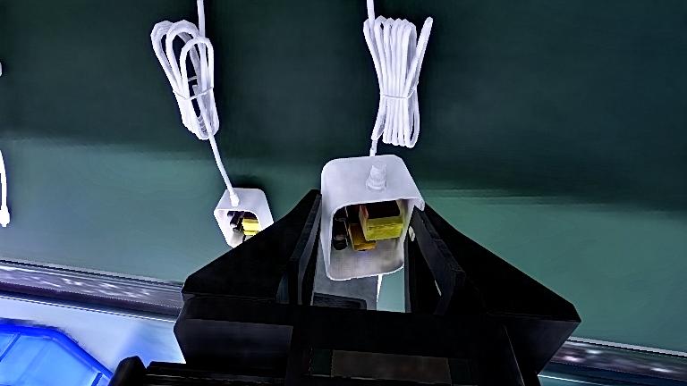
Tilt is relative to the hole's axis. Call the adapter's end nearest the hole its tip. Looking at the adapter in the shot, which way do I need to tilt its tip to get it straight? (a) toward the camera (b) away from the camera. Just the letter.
a
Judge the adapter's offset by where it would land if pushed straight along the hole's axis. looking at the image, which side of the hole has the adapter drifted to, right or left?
right
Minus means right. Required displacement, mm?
10.6 mm
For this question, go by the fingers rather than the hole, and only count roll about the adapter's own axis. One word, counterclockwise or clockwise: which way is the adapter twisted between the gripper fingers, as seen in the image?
counterclockwise
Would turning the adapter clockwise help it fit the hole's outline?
Yes.
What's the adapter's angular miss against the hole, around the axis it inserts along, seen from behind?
18.2 degrees counterclockwise
